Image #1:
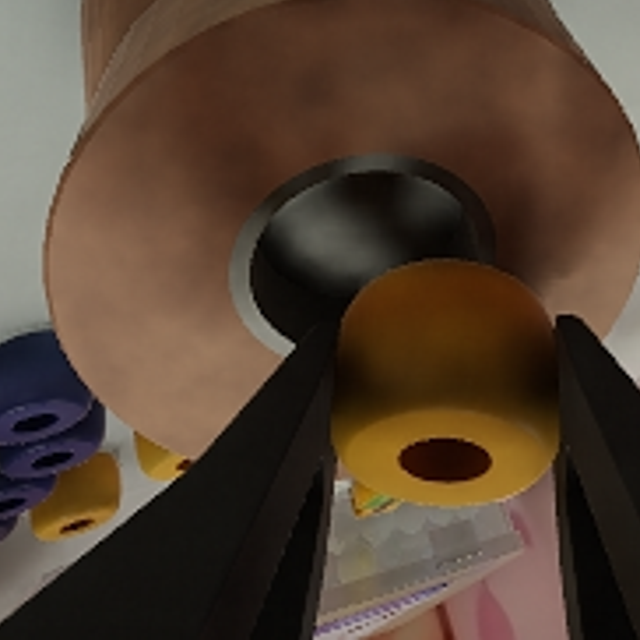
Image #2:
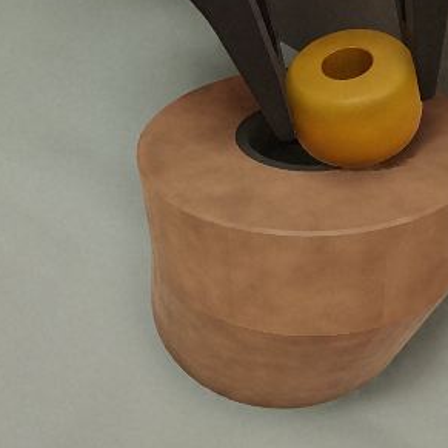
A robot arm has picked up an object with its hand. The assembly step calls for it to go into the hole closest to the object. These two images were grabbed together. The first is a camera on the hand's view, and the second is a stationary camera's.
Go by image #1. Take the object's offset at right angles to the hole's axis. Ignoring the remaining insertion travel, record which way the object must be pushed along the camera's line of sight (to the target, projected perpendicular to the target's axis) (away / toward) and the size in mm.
Toward, 7.4 mm
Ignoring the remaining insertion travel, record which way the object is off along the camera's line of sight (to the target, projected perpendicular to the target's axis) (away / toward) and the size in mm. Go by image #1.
Away, 7.4 mm
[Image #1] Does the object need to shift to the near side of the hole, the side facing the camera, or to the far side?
near
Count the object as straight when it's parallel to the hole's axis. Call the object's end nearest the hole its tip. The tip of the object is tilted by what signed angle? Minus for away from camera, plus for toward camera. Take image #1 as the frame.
+11.9°
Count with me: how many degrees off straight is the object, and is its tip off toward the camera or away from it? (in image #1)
11.9 degrees, toward the camera.
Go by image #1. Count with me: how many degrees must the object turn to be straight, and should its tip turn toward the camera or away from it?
11.9 degrees, away from the camera.
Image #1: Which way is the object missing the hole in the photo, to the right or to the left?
It's missing it to the right.
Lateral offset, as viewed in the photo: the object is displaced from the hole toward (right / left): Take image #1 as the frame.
Right
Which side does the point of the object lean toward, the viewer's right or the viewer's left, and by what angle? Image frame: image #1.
The viewer's right, 12.9°
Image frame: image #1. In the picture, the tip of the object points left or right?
right
